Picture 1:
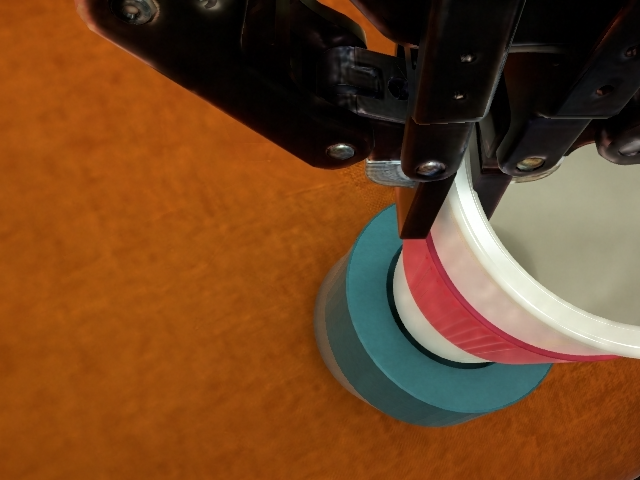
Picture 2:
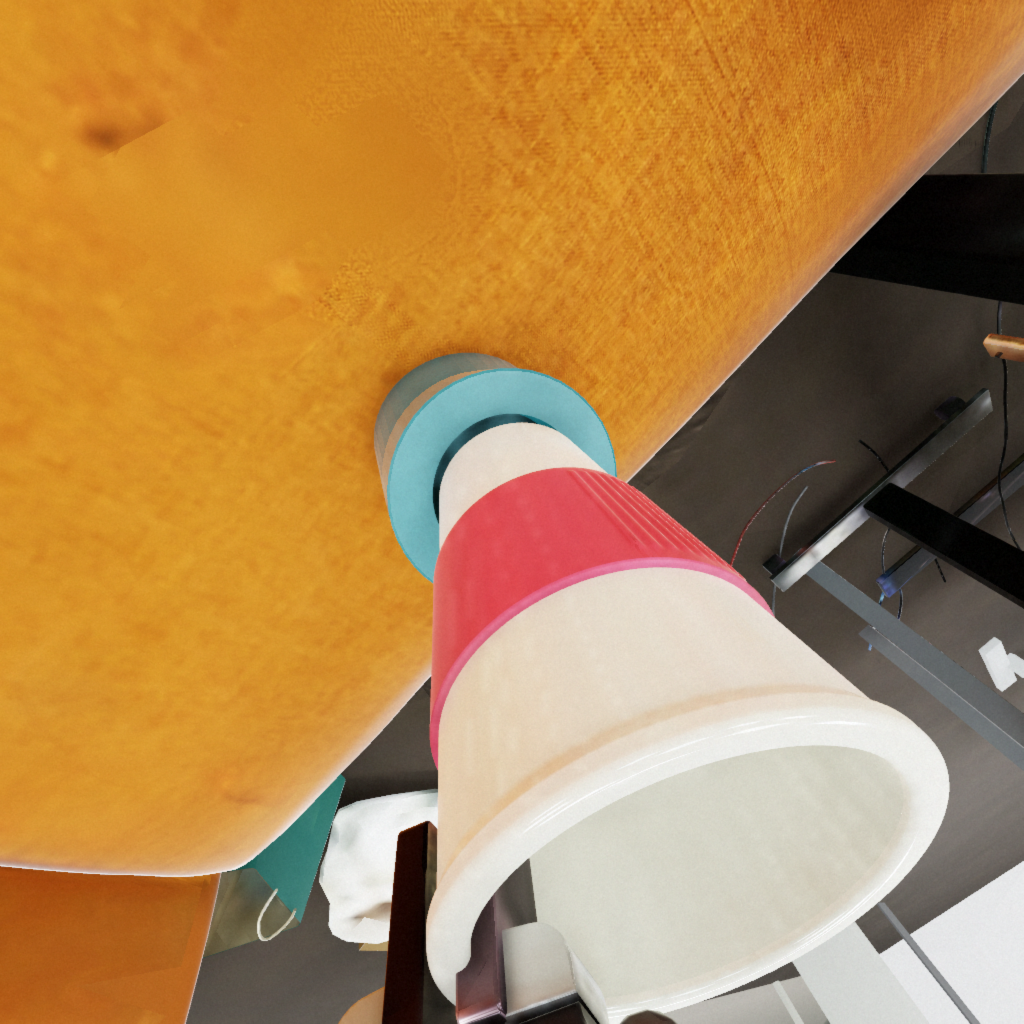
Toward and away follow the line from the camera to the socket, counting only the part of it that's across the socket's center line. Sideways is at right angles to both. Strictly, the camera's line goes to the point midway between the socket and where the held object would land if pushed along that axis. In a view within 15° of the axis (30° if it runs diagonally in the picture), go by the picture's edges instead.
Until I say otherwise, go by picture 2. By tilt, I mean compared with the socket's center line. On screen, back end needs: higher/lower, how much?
Higher, 13°
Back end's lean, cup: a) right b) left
b
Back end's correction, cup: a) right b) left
a
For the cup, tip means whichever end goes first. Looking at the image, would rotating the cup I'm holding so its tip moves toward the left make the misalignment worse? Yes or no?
No
